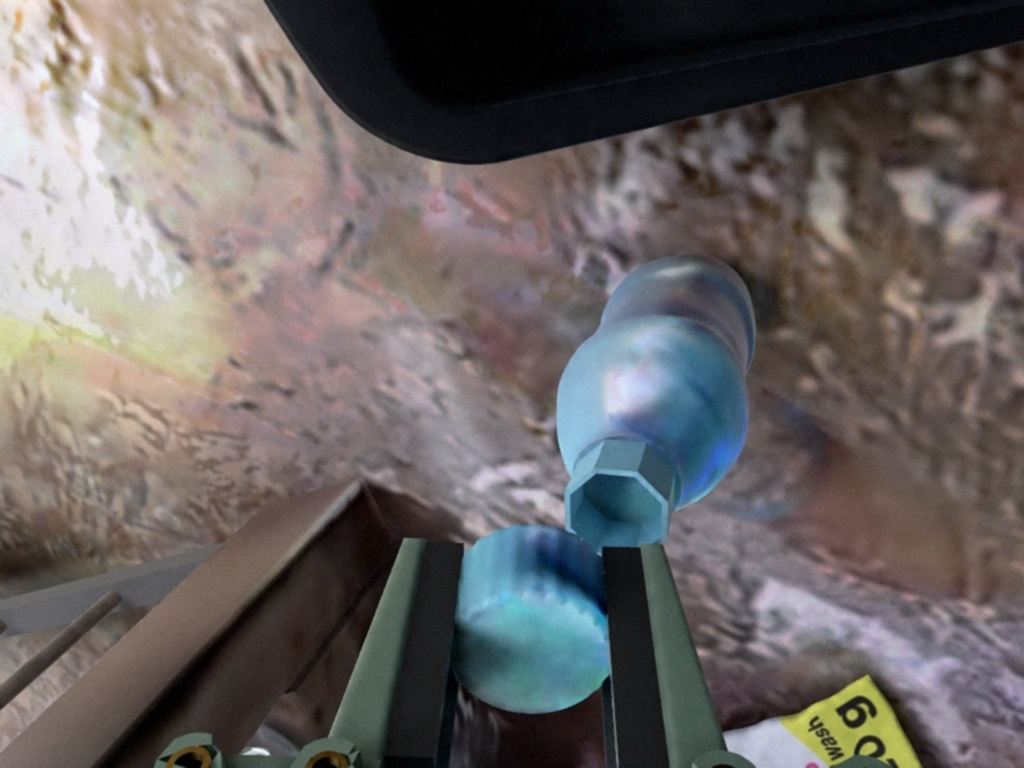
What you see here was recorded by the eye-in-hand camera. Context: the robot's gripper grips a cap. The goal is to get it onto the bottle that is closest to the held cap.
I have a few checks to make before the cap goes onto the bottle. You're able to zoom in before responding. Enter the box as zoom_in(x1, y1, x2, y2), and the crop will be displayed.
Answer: zoom_in(360, 340, 720, 700)
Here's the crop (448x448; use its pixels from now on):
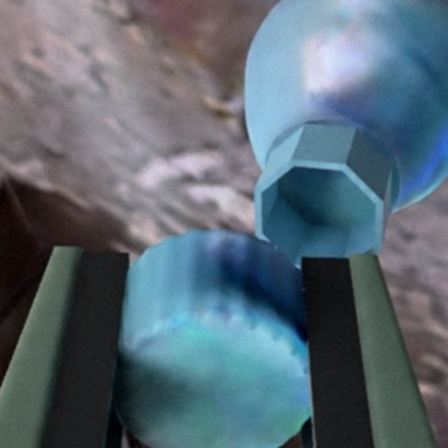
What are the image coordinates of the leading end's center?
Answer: [214, 305]
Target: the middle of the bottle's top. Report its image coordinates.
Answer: [317, 219]
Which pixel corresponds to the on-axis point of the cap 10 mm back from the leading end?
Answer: [213, 349]
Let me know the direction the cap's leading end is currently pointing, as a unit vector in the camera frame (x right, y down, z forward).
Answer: [0.04, -0.48, 0.88]
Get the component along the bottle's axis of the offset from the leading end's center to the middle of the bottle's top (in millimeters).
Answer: 37
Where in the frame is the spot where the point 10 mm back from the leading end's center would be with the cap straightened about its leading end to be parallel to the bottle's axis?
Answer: [198, 342]
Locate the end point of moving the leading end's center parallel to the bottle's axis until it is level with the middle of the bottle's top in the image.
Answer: [262, 194]
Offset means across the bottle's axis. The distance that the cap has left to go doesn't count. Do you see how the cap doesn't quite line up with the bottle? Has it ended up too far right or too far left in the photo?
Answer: It's ended up too far left.
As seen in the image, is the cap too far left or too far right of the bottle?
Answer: Too far left
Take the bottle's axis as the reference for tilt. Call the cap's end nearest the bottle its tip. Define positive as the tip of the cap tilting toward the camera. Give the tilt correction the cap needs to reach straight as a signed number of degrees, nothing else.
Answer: -2.6
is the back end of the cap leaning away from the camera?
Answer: yes
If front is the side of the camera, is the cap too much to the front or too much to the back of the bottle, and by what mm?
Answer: Too much to the front, 1 mm.
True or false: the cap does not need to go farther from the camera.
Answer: False
